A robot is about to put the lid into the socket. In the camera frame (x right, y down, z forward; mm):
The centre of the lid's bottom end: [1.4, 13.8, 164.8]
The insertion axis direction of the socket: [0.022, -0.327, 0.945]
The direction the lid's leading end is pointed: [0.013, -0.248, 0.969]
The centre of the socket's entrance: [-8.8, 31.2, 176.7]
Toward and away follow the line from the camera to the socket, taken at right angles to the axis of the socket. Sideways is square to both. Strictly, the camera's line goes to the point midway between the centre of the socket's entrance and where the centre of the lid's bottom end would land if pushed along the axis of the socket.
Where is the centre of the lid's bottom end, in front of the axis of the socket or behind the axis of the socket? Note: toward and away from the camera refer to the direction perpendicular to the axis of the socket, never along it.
In front
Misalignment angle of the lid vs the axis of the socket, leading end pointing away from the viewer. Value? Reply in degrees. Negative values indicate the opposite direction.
5
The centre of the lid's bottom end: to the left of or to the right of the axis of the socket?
Right
